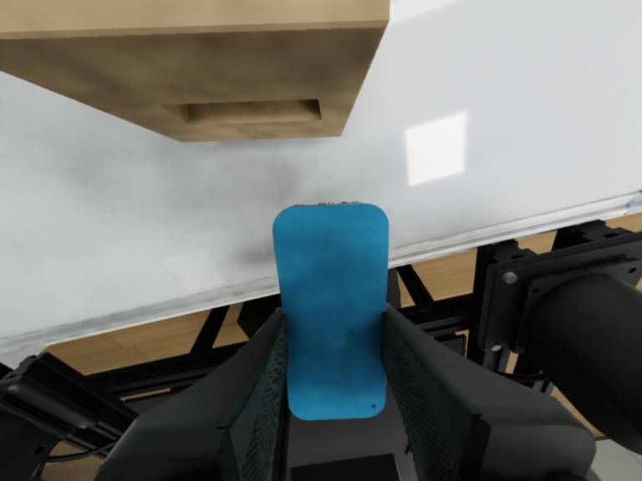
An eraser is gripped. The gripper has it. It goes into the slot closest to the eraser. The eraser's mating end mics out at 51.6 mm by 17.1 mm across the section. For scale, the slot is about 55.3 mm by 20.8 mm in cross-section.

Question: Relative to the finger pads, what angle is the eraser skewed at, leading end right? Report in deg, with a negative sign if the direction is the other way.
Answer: 0
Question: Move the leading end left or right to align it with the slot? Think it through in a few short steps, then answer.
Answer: Leading end at [328, 202], slot at [248, 113]
Gap along the axis ≈ 34.5 mm
Pushed straight in, it lands at [326, 117]
Its miss has a component of 76.9 px right
Scale that way ≈ 2.56 px/mm
Offset = 76.9 / 2.56 = 30.0 mm
Final answer: Left
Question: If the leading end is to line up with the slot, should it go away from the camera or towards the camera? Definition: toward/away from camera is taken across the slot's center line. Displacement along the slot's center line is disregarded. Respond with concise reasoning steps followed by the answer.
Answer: Leading end at [328, 202], slot at [248, 113]
Gap along the axis ≈ 34.5 mm
Pushed straight in, it lands at [326, 117]
Its miss has a component of 4.4 px away from the camera
Scale that way ≈ 0.92 px/mm
Offset = 4.4 / 0.92 = 4.8 mm
Final answer: Towards
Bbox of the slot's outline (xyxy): [163, 99, 321, 124]
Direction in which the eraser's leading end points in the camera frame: [-0.04, -0.98, -0.21]
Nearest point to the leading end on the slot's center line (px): [257, 206]
